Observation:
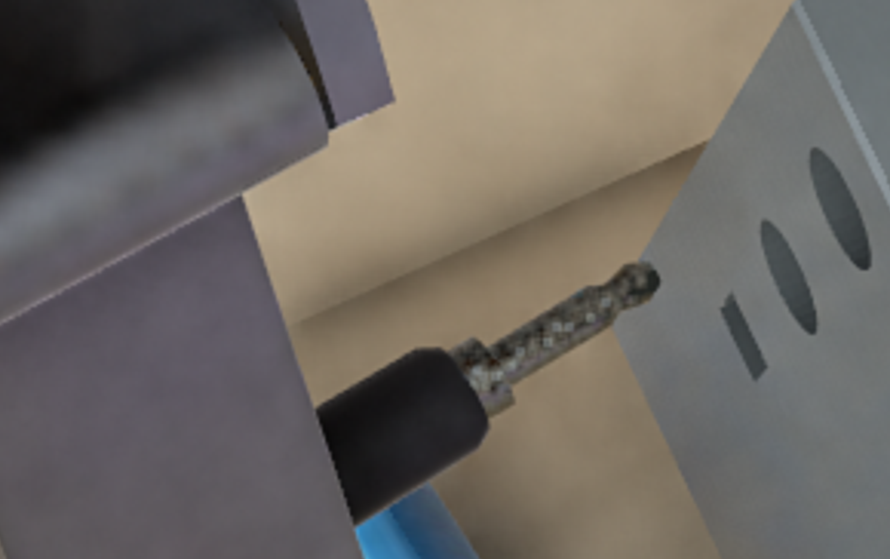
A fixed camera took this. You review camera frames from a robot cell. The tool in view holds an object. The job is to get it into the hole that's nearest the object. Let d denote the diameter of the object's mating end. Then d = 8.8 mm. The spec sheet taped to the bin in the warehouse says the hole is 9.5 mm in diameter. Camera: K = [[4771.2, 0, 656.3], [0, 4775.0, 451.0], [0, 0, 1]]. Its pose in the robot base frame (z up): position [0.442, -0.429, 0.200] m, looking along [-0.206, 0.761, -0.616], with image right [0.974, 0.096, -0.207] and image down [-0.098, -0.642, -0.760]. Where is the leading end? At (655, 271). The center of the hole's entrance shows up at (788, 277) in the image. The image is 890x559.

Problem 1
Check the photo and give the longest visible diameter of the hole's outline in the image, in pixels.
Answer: 125 px
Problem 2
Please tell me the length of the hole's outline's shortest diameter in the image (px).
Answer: 30 px
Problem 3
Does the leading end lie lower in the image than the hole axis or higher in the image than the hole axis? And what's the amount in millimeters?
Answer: Higher, 4.4 mm
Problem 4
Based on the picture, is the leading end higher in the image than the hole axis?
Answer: Yes
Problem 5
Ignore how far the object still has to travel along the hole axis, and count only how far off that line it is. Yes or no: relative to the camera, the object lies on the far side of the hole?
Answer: No
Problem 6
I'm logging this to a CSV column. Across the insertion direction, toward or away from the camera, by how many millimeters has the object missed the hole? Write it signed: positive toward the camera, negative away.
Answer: 3.5
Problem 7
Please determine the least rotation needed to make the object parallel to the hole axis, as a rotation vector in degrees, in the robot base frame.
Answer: [-2, 4, -6]
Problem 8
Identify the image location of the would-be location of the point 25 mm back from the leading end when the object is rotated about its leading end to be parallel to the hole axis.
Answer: (350, 406)
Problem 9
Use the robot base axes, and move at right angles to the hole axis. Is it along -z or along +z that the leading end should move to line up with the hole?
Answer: -z
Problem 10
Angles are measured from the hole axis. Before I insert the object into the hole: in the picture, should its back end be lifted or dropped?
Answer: Lifted
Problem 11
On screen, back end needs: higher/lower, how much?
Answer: Higher, 7°
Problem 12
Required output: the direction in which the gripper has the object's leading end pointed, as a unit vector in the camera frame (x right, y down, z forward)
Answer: [0.83, -0.51, 0.22]
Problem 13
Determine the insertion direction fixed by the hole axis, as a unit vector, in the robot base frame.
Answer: [0.87, 0.49, 0.00]
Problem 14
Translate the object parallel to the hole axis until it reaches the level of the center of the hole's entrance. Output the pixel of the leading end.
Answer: (774, 219)
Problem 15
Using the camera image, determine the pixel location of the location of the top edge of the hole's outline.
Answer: (763, 219)
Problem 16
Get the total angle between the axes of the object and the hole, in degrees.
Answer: 8 degrees
